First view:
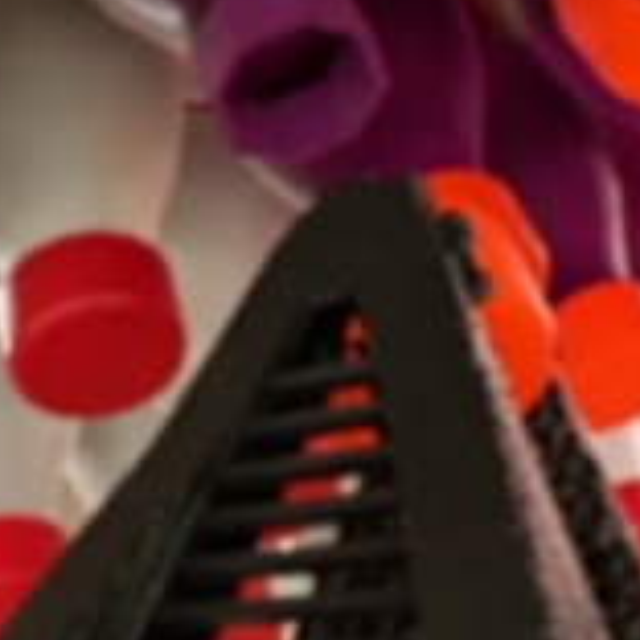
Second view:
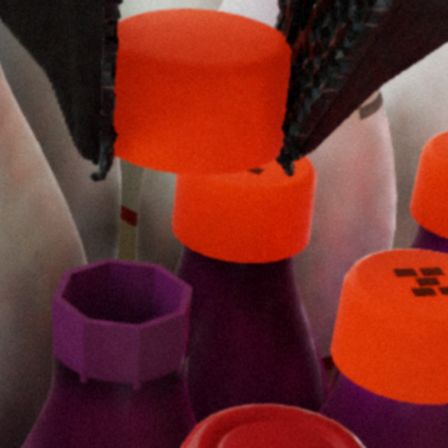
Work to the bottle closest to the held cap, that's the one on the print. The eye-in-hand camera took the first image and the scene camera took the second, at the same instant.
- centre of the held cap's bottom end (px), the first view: [396, 296]
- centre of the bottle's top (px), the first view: [300, 92]
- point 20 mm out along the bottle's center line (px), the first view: [347, 190]
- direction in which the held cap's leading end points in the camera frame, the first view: [-0.29, -0.72, 0.64]
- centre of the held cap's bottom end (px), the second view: [191, 135]
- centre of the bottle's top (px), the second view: [123, 291]
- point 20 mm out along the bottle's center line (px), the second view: [127, 185]
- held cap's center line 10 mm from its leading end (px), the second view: [195, 73]
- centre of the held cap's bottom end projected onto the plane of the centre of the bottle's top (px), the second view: [180, 298]
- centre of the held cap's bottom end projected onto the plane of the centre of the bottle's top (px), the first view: [323, 143]

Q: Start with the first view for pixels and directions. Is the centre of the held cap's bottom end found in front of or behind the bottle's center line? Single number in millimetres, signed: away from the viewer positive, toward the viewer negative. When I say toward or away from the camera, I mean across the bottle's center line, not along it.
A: 10.1
